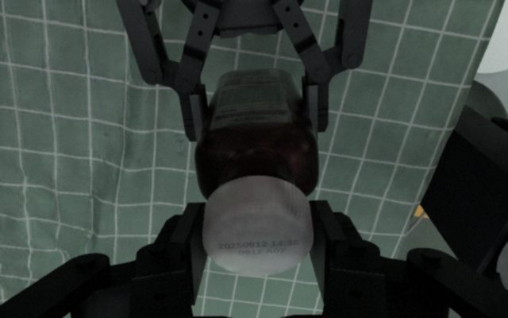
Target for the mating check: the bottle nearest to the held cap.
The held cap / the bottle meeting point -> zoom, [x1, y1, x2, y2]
[170, 120, 350, 300]
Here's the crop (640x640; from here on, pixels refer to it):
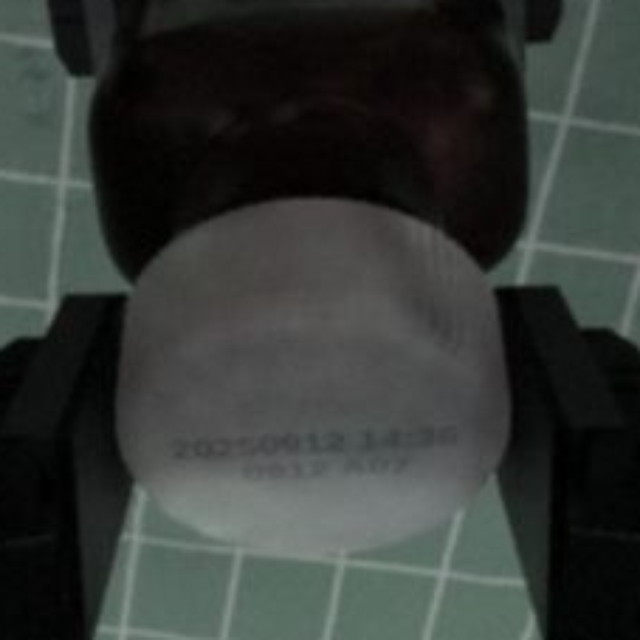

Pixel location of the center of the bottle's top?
[311, 308]

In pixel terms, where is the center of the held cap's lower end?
[311, 332]

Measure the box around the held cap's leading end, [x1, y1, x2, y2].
[124, 194, 498, 448]

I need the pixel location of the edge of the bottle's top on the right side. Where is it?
[459, 306]

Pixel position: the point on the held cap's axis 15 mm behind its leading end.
[313, 443]

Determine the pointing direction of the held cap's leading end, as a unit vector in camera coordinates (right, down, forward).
[-0.01, -0.65, 0.76]

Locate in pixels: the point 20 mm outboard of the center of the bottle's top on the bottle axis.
[313, 413]

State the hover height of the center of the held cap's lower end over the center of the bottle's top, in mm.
9 mm

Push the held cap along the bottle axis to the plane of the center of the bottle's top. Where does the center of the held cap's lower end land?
[310, 287]

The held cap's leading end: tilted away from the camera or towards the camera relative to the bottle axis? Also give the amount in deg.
Towards, 14°

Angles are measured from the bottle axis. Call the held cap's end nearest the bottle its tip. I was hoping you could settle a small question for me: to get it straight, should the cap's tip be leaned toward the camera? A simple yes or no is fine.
No

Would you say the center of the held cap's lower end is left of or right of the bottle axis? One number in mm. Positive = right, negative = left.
0

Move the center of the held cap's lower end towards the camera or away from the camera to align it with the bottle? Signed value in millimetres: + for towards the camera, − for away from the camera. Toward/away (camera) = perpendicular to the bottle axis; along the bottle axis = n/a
-3

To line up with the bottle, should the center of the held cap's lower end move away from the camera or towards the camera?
Away
